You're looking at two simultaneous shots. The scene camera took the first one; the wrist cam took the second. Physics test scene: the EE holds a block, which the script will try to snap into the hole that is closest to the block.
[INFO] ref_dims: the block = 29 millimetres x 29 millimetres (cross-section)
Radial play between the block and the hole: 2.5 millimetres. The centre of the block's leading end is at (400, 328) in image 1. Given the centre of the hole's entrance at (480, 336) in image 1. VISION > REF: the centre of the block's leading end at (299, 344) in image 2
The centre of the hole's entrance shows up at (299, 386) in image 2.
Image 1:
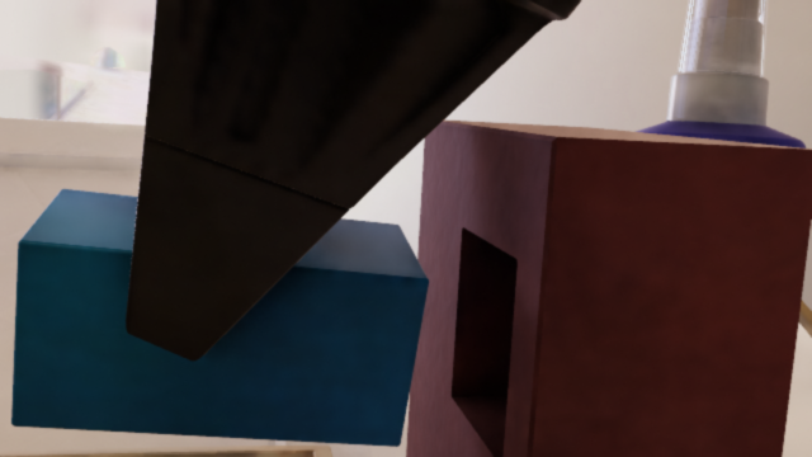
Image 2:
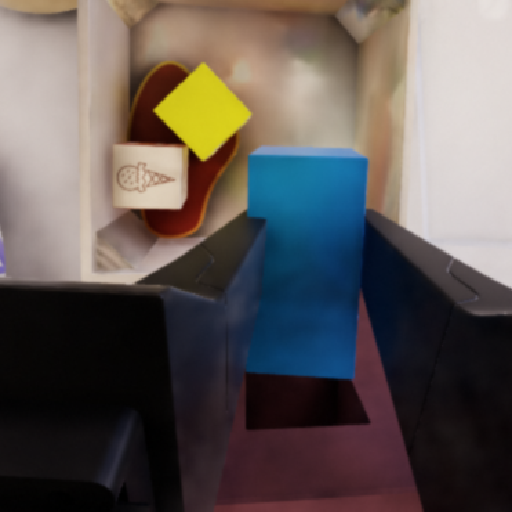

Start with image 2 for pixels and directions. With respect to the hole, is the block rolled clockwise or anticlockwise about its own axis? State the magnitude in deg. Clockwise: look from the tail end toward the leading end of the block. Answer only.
9° clockwise
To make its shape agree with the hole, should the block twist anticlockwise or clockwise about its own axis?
Anticlockwise
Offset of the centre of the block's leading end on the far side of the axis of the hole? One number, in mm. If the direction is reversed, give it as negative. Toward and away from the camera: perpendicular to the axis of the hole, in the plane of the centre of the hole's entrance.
-1.6
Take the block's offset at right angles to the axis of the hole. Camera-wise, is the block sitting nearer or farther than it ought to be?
nearer
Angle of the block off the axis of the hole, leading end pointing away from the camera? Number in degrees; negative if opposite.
+4
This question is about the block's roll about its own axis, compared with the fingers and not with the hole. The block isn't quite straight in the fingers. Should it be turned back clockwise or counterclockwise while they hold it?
It should be turned back counterclockwise, 3 degrees.
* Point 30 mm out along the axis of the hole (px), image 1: (309, 336)
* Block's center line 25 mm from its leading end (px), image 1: (253, 316)
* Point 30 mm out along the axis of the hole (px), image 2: (302, 292)
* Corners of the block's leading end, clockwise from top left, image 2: (257, 316), (342, 321), (354, 380), (245, 373)
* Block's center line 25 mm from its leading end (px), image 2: (302, 266)
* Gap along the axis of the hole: 14.5 mm
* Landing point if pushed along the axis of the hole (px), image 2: (298, 389)
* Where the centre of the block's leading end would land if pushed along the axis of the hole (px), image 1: (482, 329)
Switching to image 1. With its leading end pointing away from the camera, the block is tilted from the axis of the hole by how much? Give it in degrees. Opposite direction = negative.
+1
